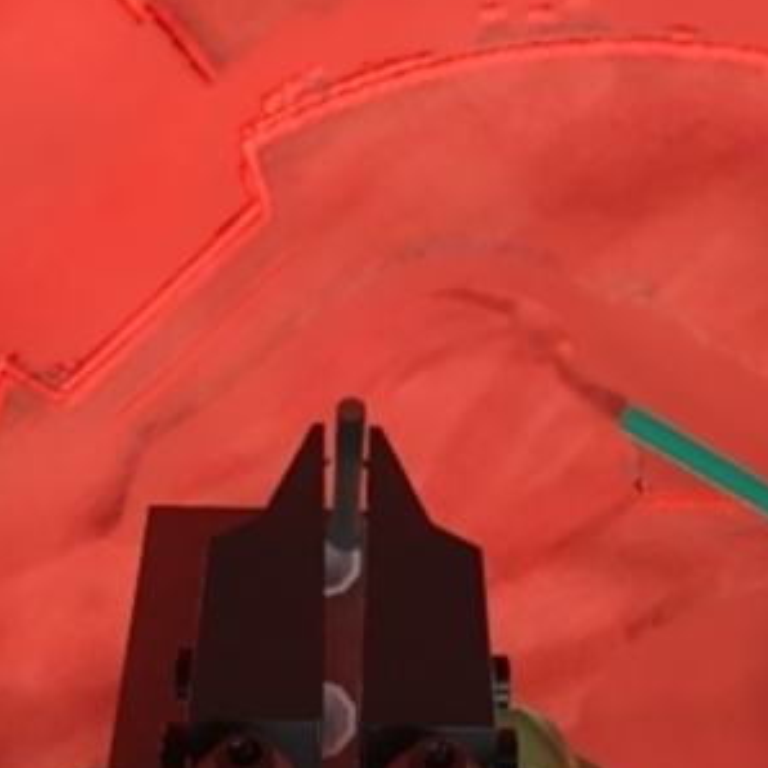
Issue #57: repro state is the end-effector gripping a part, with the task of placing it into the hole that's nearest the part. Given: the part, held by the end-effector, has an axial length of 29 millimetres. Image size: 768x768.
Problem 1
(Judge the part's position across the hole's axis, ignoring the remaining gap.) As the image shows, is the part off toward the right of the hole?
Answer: Yes
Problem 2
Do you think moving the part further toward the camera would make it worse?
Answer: Yes
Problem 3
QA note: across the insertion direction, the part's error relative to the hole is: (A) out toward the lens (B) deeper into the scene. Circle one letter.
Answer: A
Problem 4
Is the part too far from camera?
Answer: No
